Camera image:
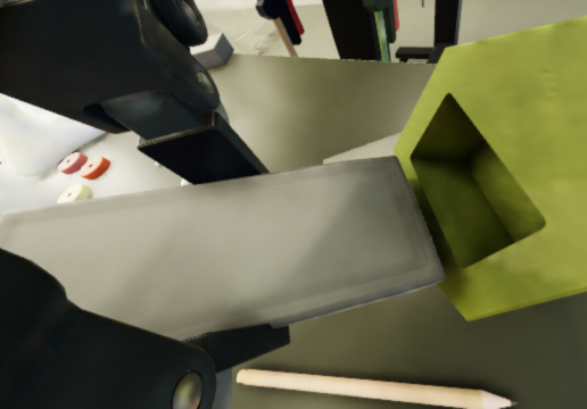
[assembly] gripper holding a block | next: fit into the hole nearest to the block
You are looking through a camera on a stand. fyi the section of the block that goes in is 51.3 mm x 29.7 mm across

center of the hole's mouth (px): (454, 179)
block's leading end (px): (410, 223)
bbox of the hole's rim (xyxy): [408, 90, 549, 272]
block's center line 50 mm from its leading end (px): (285, 249)
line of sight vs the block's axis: 69°
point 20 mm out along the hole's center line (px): (403, 178)
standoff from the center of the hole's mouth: 5 mm
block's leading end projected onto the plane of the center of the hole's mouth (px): (421, 222)
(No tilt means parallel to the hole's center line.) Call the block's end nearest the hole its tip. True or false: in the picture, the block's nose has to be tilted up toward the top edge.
False
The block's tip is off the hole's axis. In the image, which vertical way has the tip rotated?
Up
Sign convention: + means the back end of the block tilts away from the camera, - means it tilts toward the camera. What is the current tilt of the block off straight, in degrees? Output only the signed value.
+11
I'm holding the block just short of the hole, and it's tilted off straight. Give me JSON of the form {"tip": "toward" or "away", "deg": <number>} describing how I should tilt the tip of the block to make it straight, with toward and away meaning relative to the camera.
{"tip": "away", "deg": 11}
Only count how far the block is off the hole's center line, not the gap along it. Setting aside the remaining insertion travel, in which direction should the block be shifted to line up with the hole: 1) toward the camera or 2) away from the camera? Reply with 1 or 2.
1
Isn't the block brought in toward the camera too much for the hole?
No
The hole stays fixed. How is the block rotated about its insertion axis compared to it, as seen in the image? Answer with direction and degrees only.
clockwise 6 degrees
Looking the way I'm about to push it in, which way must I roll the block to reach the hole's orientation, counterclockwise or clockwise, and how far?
Counterclockwise, 6°.
